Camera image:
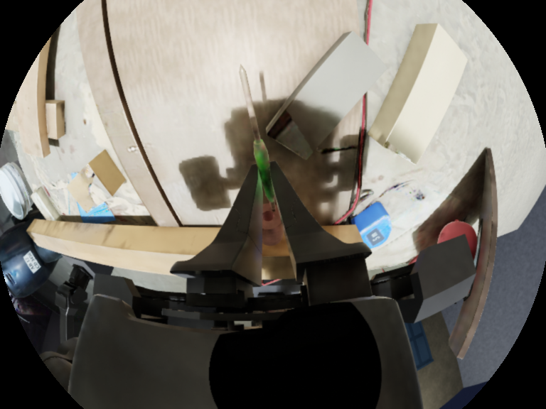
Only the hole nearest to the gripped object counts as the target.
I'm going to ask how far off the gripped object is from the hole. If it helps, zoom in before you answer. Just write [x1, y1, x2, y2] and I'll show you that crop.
[220, 160, 320, 260]
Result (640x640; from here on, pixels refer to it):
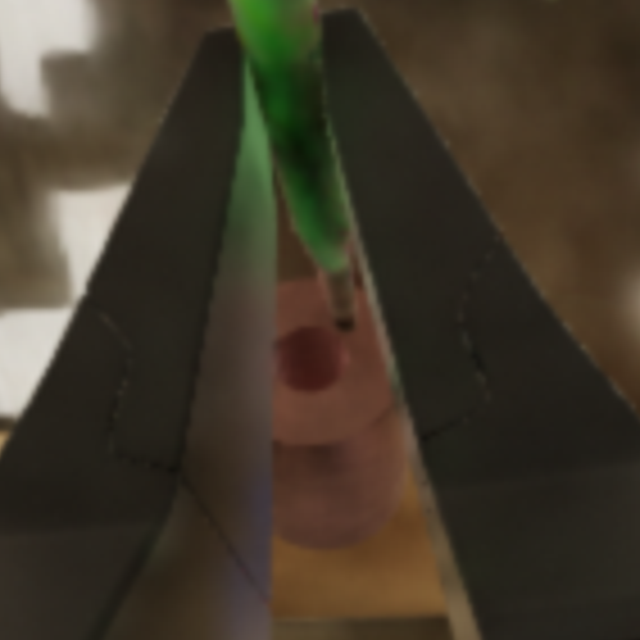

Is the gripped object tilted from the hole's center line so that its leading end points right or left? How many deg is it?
Right, 4.4 degrees

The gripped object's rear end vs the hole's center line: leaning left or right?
Left

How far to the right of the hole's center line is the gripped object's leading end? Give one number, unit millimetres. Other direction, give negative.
+5.2

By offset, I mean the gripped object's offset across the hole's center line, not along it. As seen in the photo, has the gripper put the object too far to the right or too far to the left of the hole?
It has put it too far to the right.
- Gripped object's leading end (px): [346, 322]
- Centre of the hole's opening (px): [309, 358]
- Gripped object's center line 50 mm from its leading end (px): [284, 50]
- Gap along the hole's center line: 8.6 mm
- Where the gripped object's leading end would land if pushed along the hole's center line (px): [348, 355]
